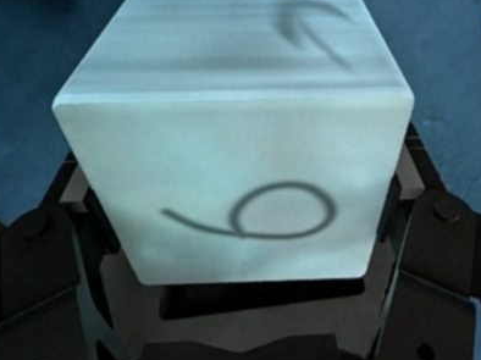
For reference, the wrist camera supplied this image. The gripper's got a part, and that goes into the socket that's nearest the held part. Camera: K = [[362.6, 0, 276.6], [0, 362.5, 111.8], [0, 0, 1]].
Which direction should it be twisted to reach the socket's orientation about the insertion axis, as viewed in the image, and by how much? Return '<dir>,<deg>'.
counterclockwise,5.0

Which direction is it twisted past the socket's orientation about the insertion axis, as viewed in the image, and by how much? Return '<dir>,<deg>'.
clockwise,5.0

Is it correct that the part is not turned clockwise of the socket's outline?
No

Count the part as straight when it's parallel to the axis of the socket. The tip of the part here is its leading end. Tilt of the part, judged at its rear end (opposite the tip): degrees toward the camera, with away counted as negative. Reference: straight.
-11.2°
